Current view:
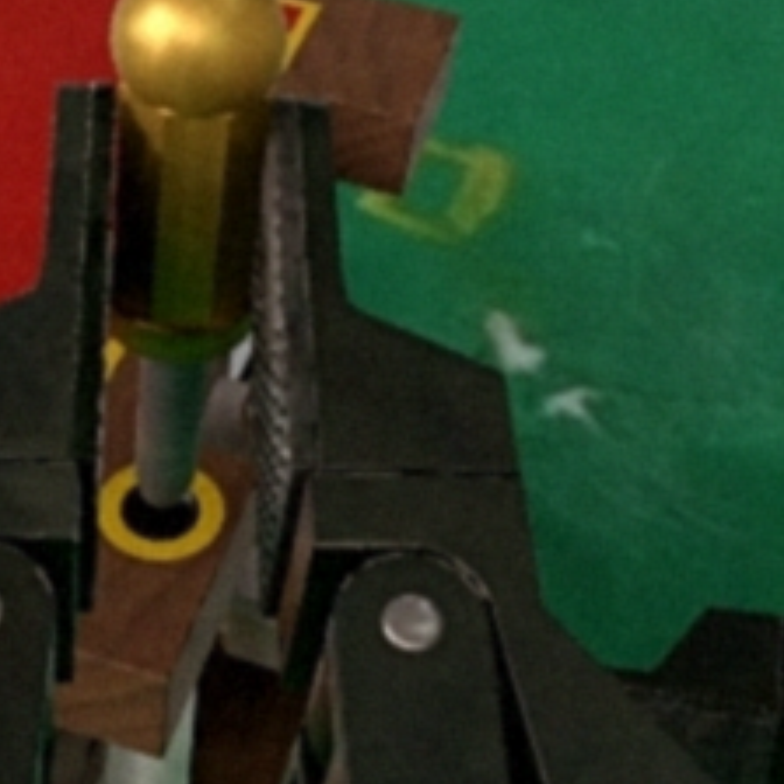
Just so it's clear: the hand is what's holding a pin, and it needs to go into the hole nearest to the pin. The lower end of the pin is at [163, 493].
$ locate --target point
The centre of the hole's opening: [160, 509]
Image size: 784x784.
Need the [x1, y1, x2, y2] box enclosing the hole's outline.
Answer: [125, 482, 196, 537]
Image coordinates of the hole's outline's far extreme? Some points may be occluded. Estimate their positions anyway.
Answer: [162, 481]
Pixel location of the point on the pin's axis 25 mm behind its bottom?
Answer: [178, 304]
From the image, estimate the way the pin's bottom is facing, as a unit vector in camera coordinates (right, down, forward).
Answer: [-0.13, 0.77, 0.62]
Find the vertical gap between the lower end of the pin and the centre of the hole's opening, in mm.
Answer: 5.5
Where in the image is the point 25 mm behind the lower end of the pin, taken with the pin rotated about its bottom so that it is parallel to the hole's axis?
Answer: [174, 311]
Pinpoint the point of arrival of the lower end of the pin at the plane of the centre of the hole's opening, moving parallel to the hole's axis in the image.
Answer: [161, 528]
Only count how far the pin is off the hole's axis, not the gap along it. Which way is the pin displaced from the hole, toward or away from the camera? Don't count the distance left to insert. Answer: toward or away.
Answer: toward
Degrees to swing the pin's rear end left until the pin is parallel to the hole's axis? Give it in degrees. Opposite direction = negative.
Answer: 1
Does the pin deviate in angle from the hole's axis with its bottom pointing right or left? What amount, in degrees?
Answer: 1° left
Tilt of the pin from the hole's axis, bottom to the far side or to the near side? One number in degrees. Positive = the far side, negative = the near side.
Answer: -2
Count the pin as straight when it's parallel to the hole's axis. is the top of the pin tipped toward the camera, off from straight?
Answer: no
